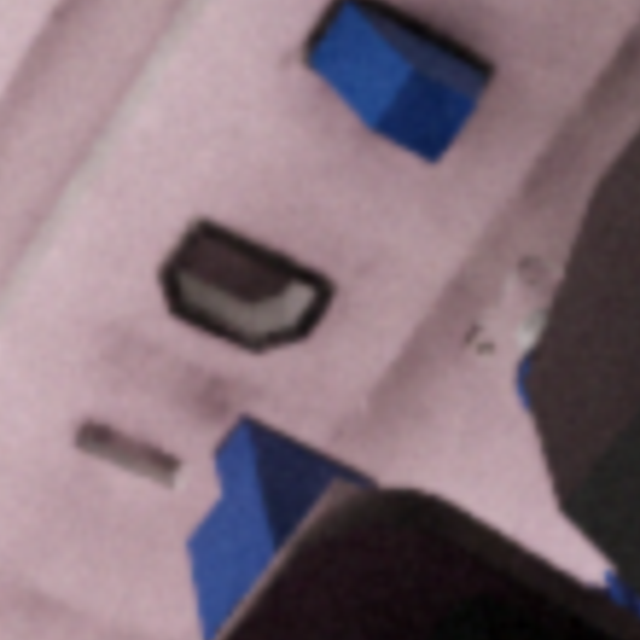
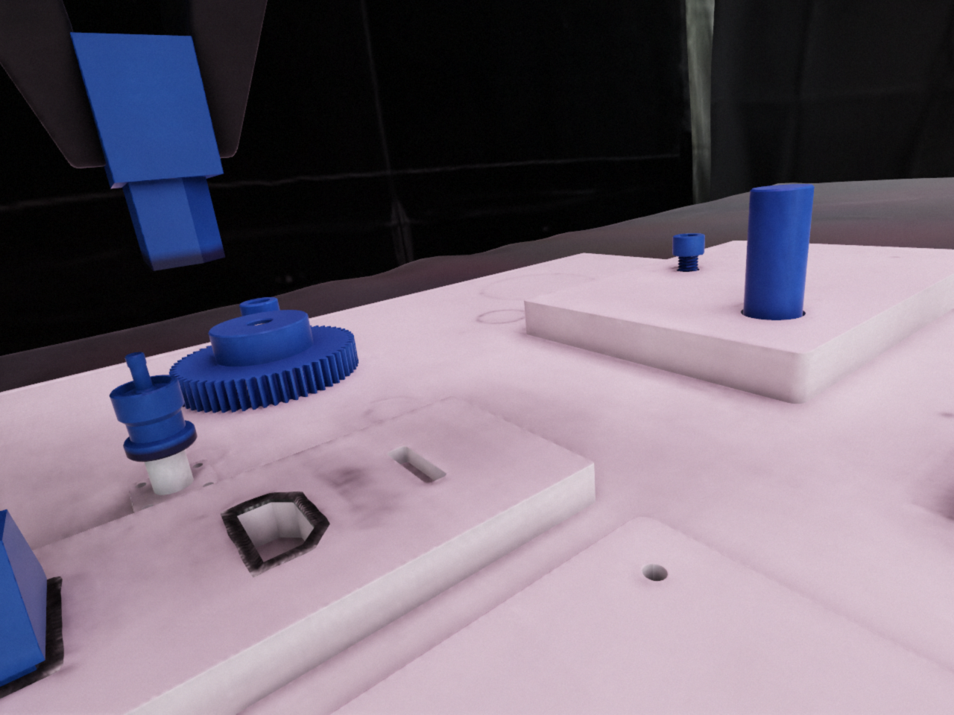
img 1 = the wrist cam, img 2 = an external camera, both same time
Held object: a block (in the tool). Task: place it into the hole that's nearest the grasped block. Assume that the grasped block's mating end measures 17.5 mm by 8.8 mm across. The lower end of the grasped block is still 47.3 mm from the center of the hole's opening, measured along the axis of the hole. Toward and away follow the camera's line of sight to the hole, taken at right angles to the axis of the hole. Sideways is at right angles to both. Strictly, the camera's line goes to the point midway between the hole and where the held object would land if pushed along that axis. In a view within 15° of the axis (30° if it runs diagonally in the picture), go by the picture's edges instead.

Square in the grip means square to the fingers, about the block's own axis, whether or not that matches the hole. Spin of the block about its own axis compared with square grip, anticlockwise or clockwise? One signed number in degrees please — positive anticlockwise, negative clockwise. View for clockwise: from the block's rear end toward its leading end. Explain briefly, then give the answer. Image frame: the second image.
Across its leading end, its midline runs from (147, 265) to (218, 254)
Square in the fingers, that would run from (147, 265) to (217, 254)
So it's rolled about 1° clockwise
Answer: -1
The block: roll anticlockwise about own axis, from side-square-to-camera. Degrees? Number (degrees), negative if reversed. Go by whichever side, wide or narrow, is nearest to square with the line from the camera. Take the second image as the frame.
5
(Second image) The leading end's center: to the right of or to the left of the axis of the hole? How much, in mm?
3.1 mm left
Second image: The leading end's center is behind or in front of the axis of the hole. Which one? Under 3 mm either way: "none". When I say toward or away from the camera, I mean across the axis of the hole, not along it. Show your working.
The second image: leading end at (183, 259), hole at (276, 524)
The first image: leading end at (287, 477), hole at (241, 291)
Let g be the gap along the axis, d the offset away from the second image's camera, and s the offset to the right in the second image
s ≈ -3.1 mm
In the second image it looks 38.1 mm out along the axis: 0.86 g + 0.51 d + 0.01 s = 38.1
In the first image it looks -0.3 mm across the axis (right is positive): 0.59 d - 0.81 s = -0.3
Solving: g = 47.2 mm, d = -4.8 mm
Answer: in front
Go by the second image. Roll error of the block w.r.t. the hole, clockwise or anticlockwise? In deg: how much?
4 degrees clockwise
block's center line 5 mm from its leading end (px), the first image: (294, 506)
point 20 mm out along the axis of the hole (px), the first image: (263, 376)
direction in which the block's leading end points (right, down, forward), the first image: [-0.14, -0.38, 0.91]
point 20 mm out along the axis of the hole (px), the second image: (249, 420)
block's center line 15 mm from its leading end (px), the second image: (152, 143)
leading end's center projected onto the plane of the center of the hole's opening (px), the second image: (261, 544)
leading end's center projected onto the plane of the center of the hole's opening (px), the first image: (229, 256)
